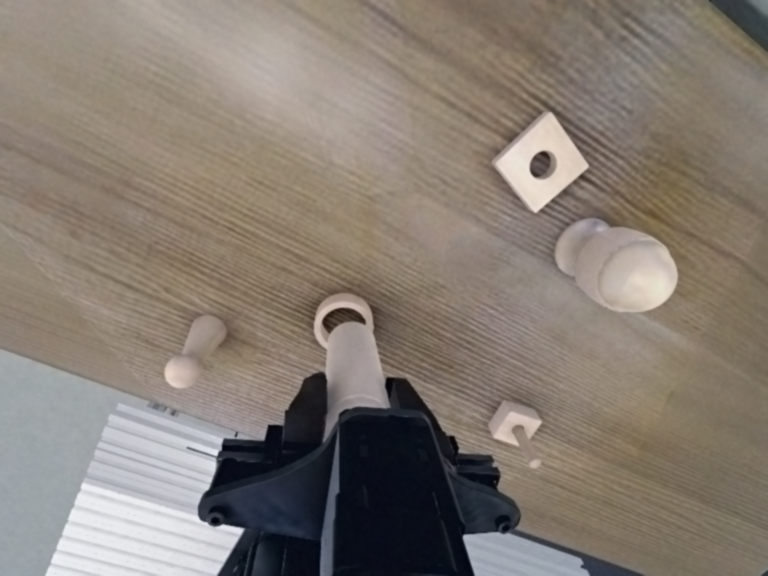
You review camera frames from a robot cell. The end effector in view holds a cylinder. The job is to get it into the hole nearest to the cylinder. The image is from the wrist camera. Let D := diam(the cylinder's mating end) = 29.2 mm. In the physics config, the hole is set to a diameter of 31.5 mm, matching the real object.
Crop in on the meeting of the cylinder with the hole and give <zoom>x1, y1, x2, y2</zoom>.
<zoom>220, 210, 470, 460</zoom>
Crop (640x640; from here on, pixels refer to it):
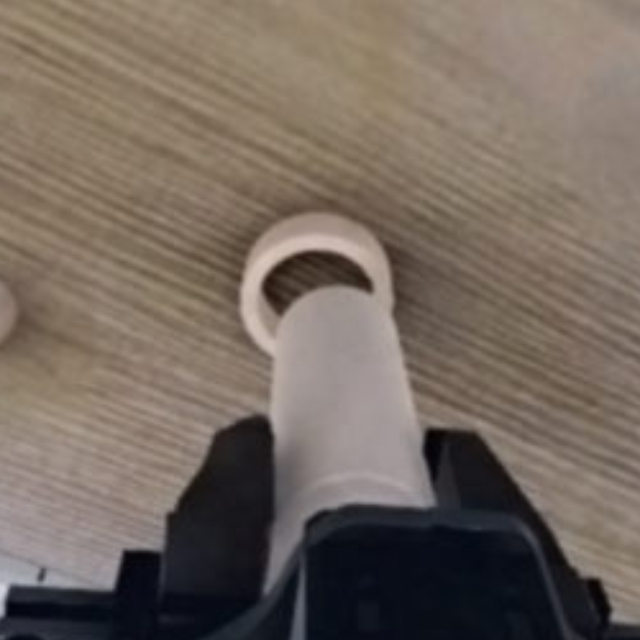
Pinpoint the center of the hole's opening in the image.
[317, 304]
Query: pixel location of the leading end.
[336, 342]
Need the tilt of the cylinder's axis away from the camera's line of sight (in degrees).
23
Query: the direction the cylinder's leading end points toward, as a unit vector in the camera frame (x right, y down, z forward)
[-0.10, -0.26, 0.96]
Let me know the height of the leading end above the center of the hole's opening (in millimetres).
30.1
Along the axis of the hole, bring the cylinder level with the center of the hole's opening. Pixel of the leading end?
[335, 285]
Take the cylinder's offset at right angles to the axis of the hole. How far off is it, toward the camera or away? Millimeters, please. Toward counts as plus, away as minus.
+5.7 mm
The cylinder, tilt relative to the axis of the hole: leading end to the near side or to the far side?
Far side
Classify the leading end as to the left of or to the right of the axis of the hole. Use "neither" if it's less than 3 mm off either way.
Right
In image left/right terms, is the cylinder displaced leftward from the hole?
No
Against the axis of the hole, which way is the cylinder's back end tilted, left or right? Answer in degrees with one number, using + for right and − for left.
1
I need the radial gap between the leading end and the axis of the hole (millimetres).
7.6
